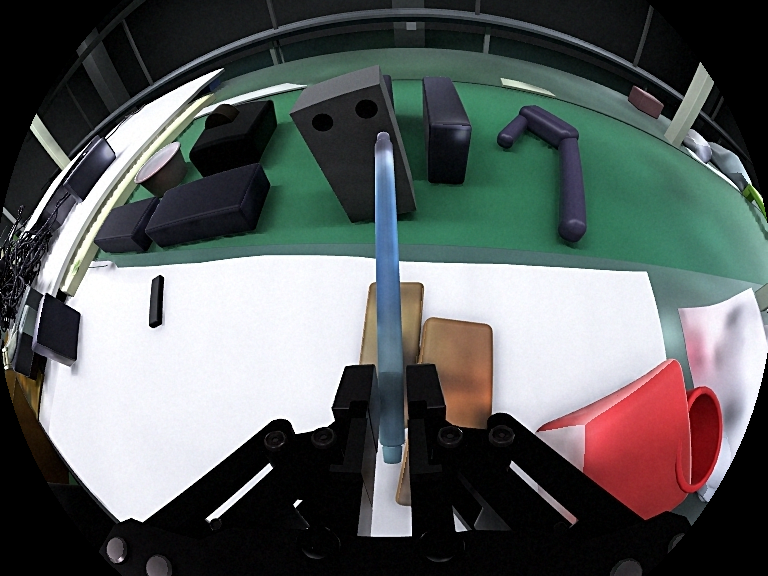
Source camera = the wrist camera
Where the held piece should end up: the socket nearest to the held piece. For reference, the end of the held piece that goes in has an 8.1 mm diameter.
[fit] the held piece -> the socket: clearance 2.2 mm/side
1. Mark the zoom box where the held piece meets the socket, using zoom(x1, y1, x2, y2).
zoom(310, 70, 440, 200)
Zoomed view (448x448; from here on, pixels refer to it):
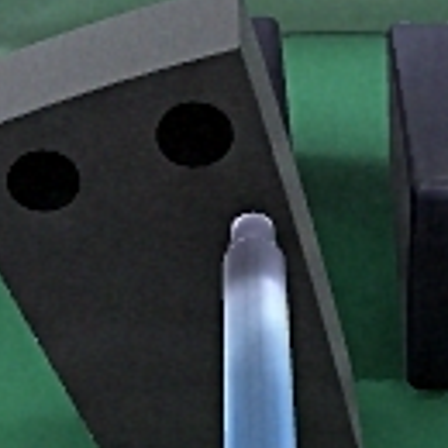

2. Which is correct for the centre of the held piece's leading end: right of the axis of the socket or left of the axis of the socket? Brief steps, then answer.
Leading end at (252, 228), socket at (194, 135)
Gap along the axis ≈ 29.5 mm
Pushed straight in, it lands at (249, 142)
Its miss has a component of 54.9 px right
Scale that way ≈ 6.28 px/mm
Offset = 54.9 / 6.28 = 8.7 mm
Answer: right

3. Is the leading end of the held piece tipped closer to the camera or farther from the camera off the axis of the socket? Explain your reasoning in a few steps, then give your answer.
If it were straight, the held piece would be seen about 30° from end-on
It's seen about 40° from end-on
Its back end leans 40 - 30 = 10° farther from the camera, so its leading end points closer to the camera
Answer: closer
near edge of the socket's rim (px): (194, 101)
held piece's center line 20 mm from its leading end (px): (256, 329)
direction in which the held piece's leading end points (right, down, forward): [-0.02, -0.95, 0.30]
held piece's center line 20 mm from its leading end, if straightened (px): (255, 308)
